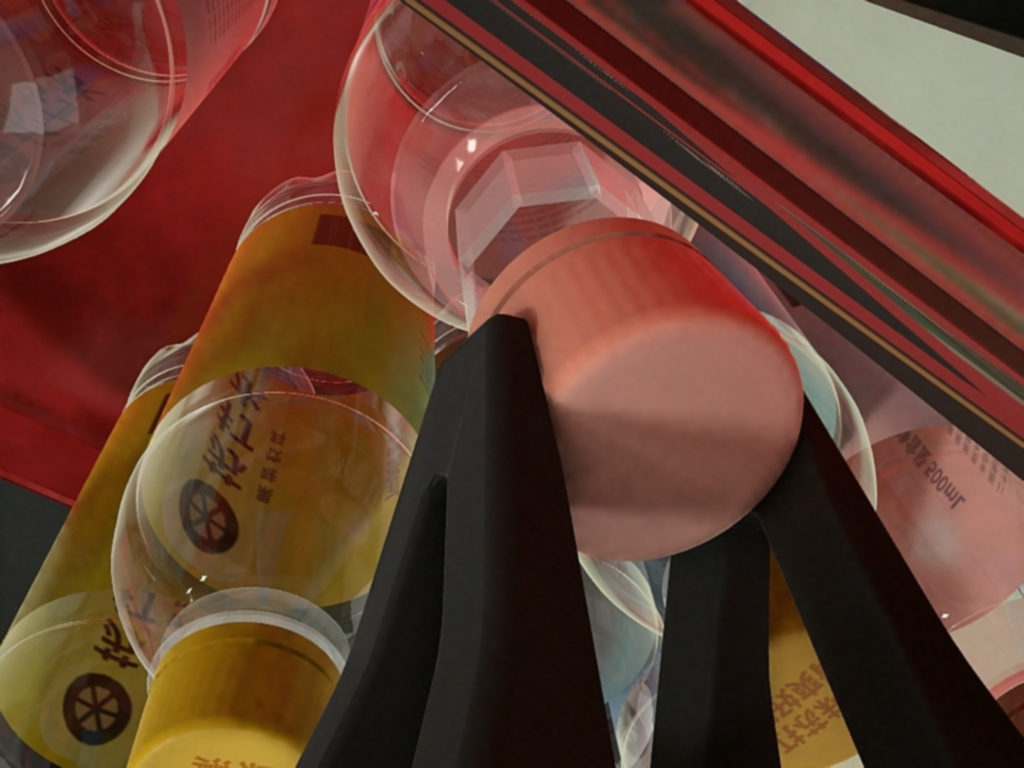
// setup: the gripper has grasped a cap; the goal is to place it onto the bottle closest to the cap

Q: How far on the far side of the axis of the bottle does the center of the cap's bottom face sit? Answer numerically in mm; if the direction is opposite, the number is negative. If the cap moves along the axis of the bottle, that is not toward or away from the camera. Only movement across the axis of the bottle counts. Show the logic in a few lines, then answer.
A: Leading end at (596, 343), bottle at (564, 287)
Gap along the axis ≈ 5.0 mm
Pushed straight on, it lands at (590, 324)
Its miss has a component of 43.3 px farther from the camera
Scale that way ≈ 8.07 px/mm
Offset = 43.3 / 8.07 = 5.4 mm
=> 5.4

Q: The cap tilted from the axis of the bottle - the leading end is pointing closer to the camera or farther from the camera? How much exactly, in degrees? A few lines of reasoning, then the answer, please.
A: Leading end at (596, 343)
20 mm back along its center line: (670, 447)
If it were straight, that would be at (626, 438)
The difference has a component of 23.4 px farther from the camera
At about 9.01 px/mm, that's 23.4 / 9.01 = 2.6 mm
Its back end leans asin(2.6 / 20) = 7° that way, so its leading end points closer to the camera
=> 7° closer

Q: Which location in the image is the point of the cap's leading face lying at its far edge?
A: (623, 444)

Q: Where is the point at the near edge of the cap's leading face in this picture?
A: (565, 227)

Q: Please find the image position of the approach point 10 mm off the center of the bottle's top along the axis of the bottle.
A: (575, 325)

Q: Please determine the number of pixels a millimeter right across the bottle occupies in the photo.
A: 9.0

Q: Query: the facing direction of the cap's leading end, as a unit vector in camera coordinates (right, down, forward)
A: [-0.28, -0.51, 0.81]

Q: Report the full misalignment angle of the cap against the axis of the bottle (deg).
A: 13
